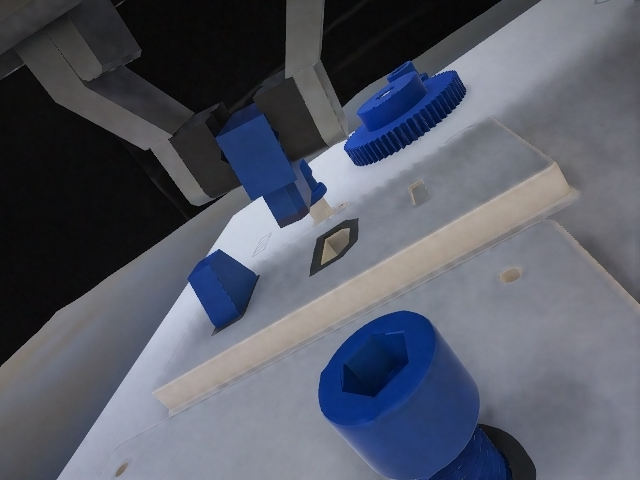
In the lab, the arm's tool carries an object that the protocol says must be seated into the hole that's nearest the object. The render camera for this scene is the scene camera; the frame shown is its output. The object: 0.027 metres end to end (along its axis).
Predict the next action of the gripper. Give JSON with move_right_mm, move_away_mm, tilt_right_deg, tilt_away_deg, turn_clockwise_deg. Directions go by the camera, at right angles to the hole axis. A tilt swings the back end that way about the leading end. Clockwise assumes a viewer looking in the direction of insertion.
{"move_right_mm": 2.3, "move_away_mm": 5.5, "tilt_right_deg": -9, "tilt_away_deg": 9, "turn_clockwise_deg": 0}
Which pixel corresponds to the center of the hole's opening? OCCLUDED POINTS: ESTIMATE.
(334, 242)
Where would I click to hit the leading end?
(297, 207)
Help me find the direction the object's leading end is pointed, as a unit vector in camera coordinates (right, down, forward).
[0.43, 0.78, 0.46]
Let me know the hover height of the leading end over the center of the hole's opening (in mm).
16.0 mm
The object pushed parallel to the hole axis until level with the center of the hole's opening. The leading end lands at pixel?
(332, 252)
